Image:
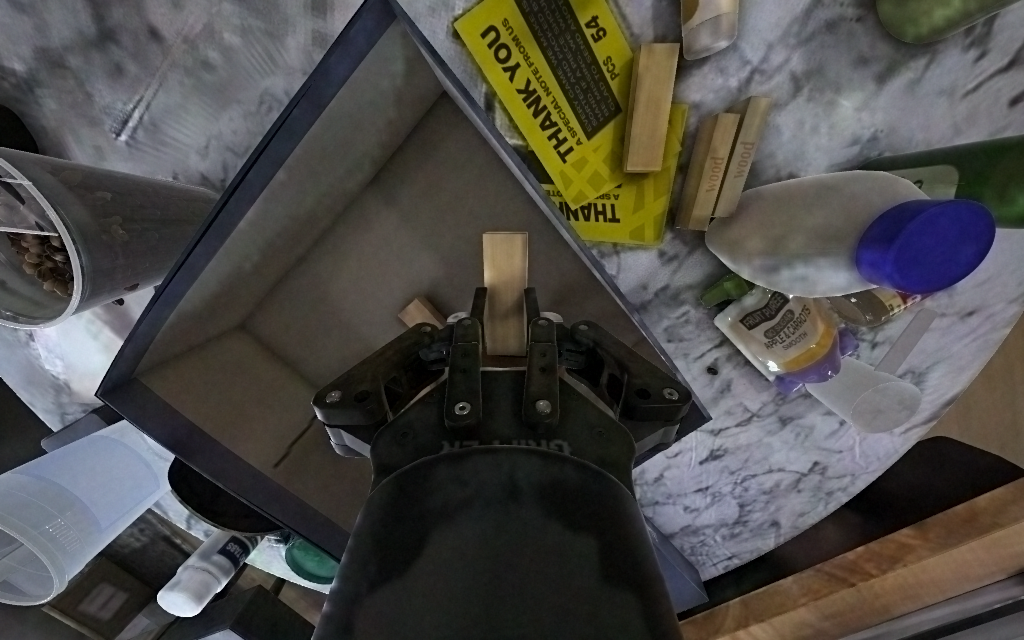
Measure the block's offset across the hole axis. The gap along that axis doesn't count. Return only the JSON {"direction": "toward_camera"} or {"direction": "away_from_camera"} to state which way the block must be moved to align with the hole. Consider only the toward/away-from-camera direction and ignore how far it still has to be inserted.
{"direction": "away_from_camera"}

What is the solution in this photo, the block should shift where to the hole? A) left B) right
B

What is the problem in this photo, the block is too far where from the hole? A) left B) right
A
